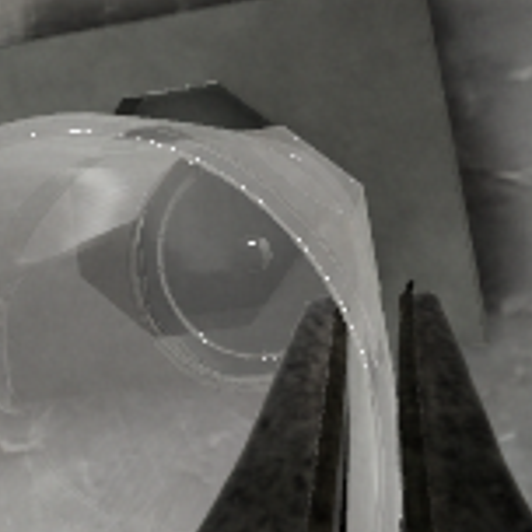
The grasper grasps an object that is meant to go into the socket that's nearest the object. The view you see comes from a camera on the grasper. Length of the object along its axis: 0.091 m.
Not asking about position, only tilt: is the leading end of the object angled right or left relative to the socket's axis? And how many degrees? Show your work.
Leading end at [255, 252]
50 mm back along its center line: [185, 325]
If it were straight, that would be at [187, 326]
The difference has a component of 1.4 px left
At about 5.19 px/mm, that's 1.4 / 5.19 = 0.3 mm
Its back end leans asin(0.3 / 50) = 0° that way
So: 0°

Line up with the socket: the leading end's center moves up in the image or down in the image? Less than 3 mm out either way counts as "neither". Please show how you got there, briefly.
Leading end at [255, 252], socket at [185, 208]
Gap along the axis ≈ 1.4 mm
Pushed straight in, it lands at [256, 250]
Its miss has a component of 40.4 px down in the image
Scale that way ≈ 3.86 px/mm
Offset = 40.4 / 3.86 = 10.5 mm
So: Up
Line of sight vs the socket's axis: 23°
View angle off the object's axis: 21°
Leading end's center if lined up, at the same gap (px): [183, 209]
